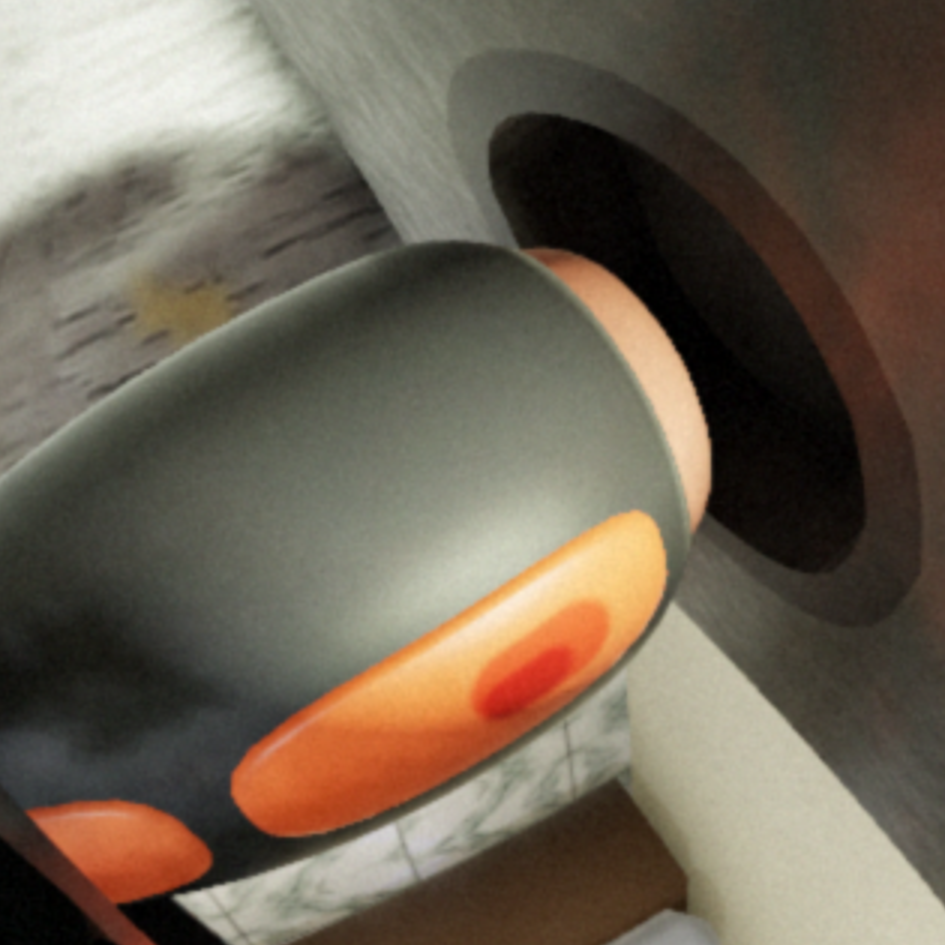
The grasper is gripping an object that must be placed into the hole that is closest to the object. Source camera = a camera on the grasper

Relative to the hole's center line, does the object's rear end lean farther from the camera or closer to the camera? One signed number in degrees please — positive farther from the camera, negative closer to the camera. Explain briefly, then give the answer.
If it were straight, the object would be seen about 69° from end-on
It's seen about 70° from end-on
Its rear end leans 70 - 69 = 1° farther from the camera, so its leading end points closer to the camera
So: 1

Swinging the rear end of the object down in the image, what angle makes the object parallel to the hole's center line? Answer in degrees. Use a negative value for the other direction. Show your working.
Leading end at [663, 357]
30 mm back along its center line: [260, 602]
If it were straight, that would be at [286, 647]
The difference has a component of 52.1 px up in the image
At about 15.94 px/mm, that's 52.1 / 15.94 = 3.3 mm
Its rear end leans asin(3.3 / 30) = 6° that way, so its leading end points down in the image
So: 6
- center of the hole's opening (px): [663, 351]
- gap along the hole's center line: 0.0 mm
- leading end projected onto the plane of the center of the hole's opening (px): [663, 357]
